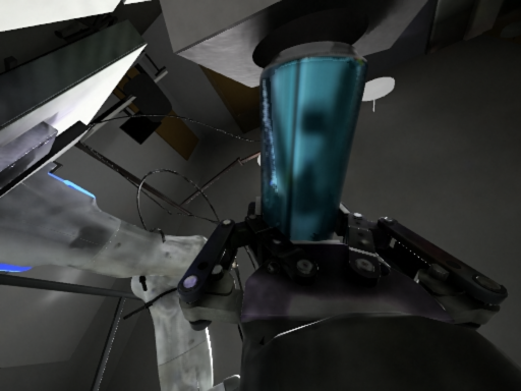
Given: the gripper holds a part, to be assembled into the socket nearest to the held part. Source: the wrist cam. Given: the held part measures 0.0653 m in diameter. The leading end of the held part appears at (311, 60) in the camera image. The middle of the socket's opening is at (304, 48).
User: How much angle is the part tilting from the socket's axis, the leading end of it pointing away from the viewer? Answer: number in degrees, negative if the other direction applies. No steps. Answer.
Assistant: -0.3
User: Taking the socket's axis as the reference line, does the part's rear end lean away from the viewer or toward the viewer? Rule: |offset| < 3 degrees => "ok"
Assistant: ok
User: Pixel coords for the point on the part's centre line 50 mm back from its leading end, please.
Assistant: (303, 143)
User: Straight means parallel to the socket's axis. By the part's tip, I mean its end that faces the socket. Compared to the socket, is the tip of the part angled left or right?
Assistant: Right.
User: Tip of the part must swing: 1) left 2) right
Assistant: 1
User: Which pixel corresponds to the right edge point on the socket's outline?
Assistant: (366, 30)
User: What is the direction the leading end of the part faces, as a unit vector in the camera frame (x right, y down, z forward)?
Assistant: [-0.01, -0.92, -0.40]
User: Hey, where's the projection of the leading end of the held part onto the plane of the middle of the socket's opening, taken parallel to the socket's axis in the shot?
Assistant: (310, 45)
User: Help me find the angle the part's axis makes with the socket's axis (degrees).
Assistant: 7.8 degrees
